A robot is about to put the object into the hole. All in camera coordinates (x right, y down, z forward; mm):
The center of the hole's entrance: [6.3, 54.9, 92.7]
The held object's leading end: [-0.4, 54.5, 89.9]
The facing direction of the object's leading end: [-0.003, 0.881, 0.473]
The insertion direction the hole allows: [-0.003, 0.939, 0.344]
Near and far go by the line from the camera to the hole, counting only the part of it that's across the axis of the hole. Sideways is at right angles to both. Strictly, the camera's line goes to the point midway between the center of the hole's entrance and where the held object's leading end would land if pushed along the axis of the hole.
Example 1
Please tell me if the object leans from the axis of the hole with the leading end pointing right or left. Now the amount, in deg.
0 deg
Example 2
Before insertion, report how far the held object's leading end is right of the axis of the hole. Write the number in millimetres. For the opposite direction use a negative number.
-6.6
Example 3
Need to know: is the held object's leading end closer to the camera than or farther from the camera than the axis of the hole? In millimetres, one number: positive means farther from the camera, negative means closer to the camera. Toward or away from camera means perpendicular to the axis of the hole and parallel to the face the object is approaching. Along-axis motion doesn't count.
-2.8
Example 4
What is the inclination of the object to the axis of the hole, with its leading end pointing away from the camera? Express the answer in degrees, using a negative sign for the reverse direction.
8
